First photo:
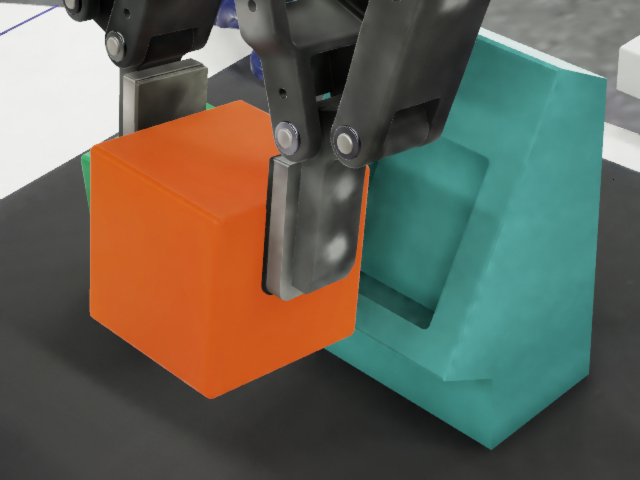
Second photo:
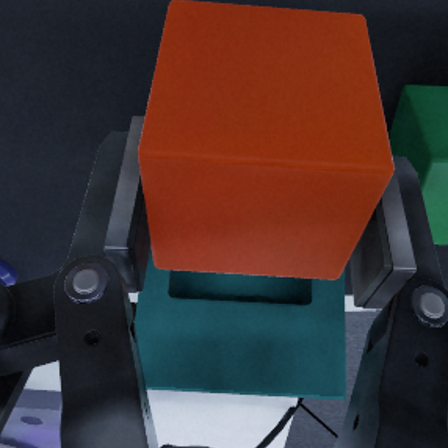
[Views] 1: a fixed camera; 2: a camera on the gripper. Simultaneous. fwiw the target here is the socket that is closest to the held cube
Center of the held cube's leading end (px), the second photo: (249, 197)

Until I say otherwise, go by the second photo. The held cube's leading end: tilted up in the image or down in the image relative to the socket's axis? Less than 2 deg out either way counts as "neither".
Down

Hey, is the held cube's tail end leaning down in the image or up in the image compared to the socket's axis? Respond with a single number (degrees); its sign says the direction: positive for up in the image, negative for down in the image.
21
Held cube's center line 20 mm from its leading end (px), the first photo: (240, 237)
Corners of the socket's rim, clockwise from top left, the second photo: (181, 157), (313, 166), (312, 305), (167, 297)
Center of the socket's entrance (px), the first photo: (390, 211)

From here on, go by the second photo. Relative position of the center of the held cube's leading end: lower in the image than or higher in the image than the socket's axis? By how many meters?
0.0031 m higher

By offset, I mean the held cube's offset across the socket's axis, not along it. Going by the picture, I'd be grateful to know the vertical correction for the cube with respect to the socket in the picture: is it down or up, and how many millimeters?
Down, 3.1 mm

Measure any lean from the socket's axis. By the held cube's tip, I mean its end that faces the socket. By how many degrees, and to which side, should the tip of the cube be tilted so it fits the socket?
2° to the right
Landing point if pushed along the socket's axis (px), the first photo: (386, 221)
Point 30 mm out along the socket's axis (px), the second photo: (247, 213)
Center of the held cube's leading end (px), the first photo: (298, 215)
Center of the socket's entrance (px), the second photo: (243, 228)
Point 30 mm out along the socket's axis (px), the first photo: (322, 206)
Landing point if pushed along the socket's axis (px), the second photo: (244, 220)
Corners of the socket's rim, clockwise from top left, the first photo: (356, 95), (491, 159), (427, 332), (299, 259)
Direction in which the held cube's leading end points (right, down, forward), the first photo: [0.72, -0.29, 0.63]
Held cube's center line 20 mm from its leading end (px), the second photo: (255, 156)
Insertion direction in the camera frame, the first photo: [0.64, 0.03, 0.77]

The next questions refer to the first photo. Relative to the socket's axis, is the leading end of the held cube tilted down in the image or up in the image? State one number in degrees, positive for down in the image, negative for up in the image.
-19

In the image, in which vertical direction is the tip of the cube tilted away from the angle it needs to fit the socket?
Up

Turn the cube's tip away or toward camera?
away
